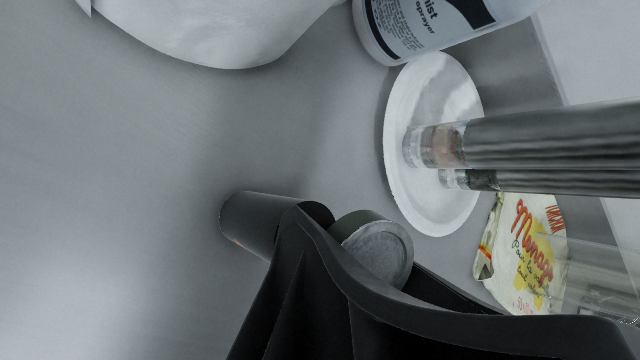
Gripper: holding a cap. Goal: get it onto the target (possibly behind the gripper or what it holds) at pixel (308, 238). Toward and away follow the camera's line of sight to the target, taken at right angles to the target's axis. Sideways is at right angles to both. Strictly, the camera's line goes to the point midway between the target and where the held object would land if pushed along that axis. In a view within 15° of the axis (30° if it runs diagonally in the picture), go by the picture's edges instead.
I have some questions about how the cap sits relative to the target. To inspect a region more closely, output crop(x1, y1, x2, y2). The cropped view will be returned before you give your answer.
crop(240, 150, 420, 330)
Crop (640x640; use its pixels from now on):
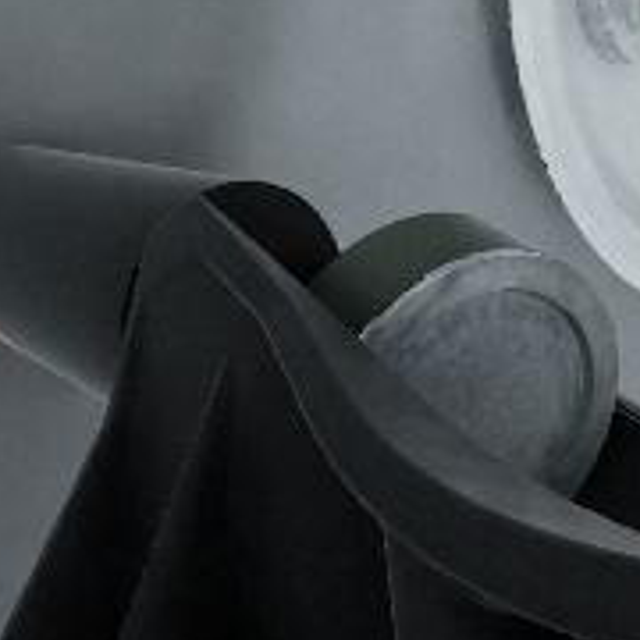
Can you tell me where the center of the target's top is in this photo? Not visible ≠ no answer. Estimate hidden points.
(242, 315)
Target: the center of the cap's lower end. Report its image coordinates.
(413, 372)
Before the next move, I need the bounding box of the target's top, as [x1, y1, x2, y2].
[120, 180, 346, 452]
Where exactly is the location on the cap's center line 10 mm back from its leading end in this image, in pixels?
(463, 414)
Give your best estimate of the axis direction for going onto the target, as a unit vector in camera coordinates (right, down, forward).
[-0.59, -0.03, 0.80]
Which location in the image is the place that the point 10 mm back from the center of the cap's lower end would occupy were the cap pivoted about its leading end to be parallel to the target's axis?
(476, 393)
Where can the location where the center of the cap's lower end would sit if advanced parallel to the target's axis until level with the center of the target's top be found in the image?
(243, 313)
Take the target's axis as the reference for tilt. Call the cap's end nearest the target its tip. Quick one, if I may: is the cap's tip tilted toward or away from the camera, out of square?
Away
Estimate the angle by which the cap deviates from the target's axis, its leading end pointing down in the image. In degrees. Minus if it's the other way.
-15
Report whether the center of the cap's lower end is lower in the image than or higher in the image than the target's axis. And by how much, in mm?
0 mm
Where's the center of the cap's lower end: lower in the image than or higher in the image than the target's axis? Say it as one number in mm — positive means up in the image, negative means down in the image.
0
